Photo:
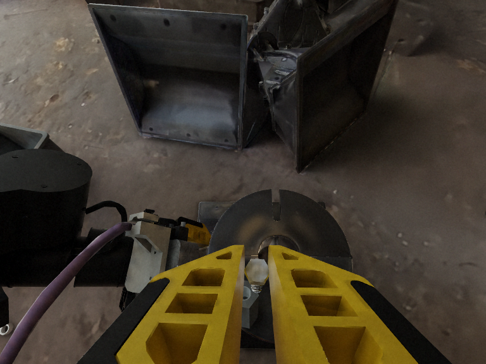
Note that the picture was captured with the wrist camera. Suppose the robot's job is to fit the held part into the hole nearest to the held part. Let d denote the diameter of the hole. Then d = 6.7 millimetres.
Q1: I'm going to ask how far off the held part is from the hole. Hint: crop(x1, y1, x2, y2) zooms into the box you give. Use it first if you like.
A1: crop(210, 250, 310, 350)
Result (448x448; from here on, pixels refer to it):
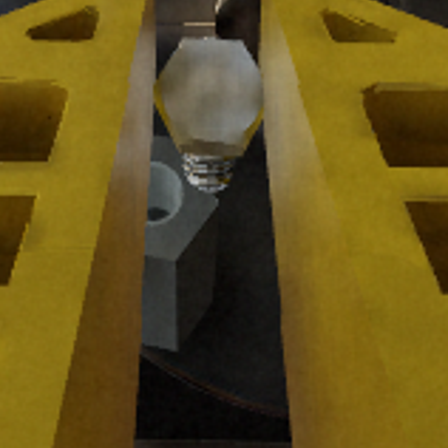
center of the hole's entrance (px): (152, 192)
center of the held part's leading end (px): (209, 165)
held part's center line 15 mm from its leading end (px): (210, 120)
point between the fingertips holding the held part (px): (207, 21)
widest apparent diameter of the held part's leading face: 56 px
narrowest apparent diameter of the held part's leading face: 52 px
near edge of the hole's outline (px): (152, 221)
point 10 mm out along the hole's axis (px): (151, 160)
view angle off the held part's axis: 16 degrees
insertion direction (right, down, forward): [0.02, 0.74, 0.68]
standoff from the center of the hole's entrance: 17.1 mm
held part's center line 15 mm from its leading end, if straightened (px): (212, 106)
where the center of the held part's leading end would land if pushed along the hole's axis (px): (206, 221)
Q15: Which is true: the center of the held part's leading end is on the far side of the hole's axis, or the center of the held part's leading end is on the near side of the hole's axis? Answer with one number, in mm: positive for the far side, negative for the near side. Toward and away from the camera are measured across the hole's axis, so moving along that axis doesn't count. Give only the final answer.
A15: -3.3
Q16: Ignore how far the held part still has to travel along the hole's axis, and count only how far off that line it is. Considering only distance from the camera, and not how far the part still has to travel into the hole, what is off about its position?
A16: It is too close to the camera
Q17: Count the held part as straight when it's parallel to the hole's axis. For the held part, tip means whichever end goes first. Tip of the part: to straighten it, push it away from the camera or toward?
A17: Toward
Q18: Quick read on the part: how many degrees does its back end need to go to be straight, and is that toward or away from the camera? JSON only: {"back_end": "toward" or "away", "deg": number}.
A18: {"back_end": "away", "deg": 5}
